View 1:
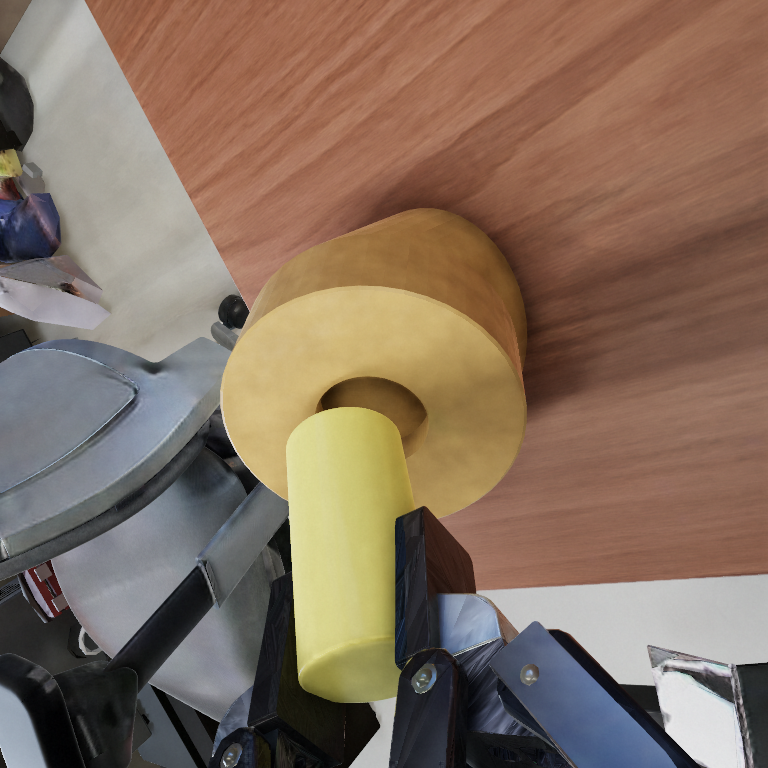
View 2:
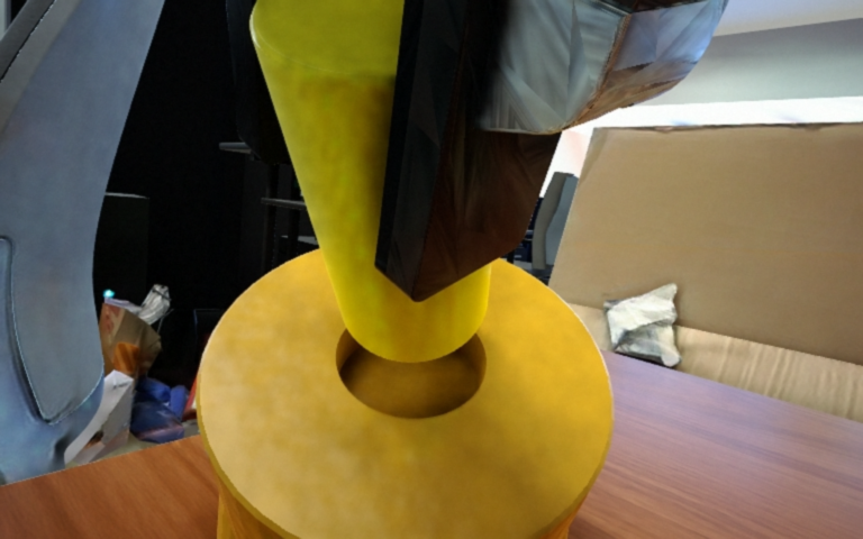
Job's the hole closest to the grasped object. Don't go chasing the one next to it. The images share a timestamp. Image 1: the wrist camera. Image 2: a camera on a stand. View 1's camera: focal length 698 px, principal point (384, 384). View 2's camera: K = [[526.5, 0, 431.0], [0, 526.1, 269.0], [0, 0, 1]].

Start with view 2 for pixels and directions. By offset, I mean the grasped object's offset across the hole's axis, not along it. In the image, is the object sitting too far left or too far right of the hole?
Left
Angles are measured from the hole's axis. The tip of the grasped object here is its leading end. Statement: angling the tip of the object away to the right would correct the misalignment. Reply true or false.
false
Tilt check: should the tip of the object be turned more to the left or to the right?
left
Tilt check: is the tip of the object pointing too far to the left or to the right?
right
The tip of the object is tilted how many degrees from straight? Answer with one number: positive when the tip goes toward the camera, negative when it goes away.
-14°
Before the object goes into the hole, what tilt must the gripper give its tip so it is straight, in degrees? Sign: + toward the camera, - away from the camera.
+14°
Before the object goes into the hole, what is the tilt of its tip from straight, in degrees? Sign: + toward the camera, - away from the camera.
-14°
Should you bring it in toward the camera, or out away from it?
In toward the camera
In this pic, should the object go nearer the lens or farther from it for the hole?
Nearer
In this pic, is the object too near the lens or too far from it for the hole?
Too far
